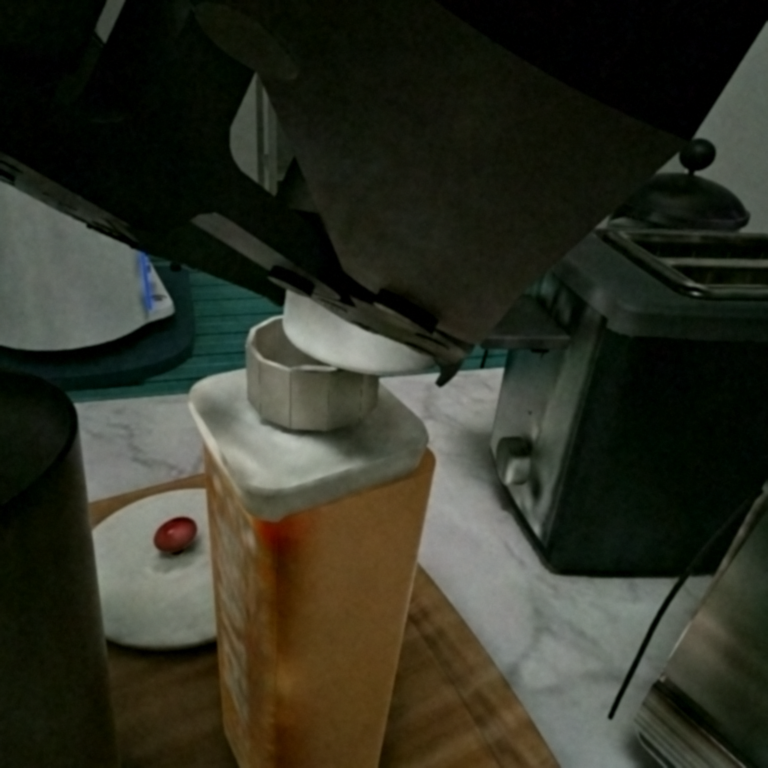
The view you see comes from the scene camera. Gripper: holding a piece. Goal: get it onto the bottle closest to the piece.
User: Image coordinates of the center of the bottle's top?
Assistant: (315, 340)
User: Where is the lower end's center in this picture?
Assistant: (368, 336)
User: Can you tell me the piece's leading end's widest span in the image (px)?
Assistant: 171
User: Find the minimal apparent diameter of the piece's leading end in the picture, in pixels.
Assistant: 71
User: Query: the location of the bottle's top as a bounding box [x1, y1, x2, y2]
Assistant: [246, 312, 381, 373]
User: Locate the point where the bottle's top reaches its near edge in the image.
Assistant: (310, 374)
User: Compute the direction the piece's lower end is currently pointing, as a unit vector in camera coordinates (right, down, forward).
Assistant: [-0.16, 0.87, 0.47]
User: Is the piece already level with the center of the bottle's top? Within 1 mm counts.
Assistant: No
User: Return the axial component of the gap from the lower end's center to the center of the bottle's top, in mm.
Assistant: 8.2
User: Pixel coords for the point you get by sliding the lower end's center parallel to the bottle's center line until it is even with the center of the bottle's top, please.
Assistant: (366, 365)
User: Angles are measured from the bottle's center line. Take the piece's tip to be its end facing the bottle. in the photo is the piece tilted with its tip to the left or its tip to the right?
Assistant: left
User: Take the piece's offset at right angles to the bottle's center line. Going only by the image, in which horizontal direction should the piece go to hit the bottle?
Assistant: Leftward
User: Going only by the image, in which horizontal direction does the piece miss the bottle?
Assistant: Rightward
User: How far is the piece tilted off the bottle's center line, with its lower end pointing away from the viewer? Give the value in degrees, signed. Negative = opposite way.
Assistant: -1.6
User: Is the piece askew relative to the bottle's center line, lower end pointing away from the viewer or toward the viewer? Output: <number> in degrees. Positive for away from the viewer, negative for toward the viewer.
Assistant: -1.6
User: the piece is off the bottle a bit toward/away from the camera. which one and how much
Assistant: toward, 12.8 mm
